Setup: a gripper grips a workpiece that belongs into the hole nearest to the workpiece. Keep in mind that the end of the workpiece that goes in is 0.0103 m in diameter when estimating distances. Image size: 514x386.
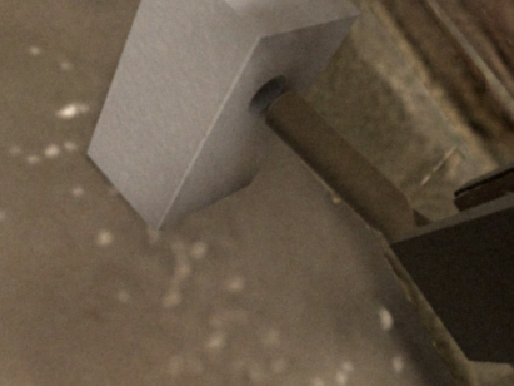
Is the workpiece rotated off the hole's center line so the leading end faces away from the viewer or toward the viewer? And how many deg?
away, 7°
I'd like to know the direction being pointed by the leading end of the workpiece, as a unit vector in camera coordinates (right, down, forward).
[-0.67, -0.67, 0.32]
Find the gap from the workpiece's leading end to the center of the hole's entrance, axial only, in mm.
2 mm
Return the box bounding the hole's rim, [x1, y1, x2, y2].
[247, 75, 286, 113]
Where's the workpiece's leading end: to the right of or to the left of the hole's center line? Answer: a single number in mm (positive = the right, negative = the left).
0
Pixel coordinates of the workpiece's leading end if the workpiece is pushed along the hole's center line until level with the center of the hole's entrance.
[274, 101]
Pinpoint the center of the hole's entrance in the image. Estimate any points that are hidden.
[267, 94]
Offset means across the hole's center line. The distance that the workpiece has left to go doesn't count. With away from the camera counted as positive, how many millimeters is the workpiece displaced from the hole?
6 mm
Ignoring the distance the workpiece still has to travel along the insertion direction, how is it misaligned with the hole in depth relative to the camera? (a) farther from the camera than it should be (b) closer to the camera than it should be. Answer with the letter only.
a
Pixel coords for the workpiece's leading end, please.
[280, 107]
